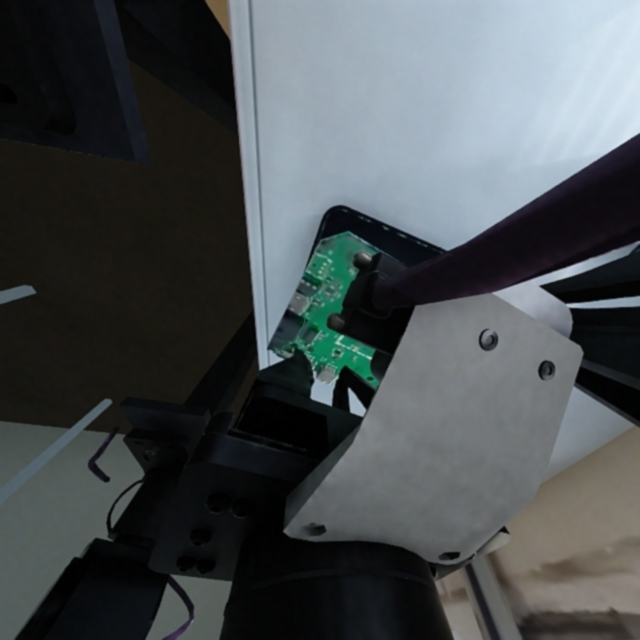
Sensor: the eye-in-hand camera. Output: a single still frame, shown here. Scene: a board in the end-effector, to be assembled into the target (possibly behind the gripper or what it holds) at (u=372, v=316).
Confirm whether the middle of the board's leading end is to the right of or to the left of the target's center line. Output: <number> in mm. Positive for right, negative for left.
-11.3
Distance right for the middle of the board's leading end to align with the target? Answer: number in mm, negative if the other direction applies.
11.3
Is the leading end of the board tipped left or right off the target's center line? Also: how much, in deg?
Right, 4°
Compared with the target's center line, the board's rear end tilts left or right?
Left
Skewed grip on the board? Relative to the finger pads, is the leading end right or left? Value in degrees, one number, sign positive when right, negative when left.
1
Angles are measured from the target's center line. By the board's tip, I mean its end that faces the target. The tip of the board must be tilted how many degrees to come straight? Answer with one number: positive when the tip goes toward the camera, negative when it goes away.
-5°
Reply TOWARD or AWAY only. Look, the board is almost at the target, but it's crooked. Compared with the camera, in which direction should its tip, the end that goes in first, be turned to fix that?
AWAY
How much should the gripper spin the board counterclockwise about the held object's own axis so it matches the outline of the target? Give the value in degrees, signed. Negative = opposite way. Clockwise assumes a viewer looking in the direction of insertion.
7
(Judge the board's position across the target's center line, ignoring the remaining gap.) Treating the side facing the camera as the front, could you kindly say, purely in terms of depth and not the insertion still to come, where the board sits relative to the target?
Behind it
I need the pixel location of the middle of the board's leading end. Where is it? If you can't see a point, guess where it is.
(359, 333)
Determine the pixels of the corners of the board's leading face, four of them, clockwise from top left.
(330, 220), (484, 311), (375, 394), (265, 349)
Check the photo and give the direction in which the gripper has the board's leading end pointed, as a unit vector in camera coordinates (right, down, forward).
[0.09, -0.60, 0.79]
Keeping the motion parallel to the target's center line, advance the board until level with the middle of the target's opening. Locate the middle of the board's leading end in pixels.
(358, 325)
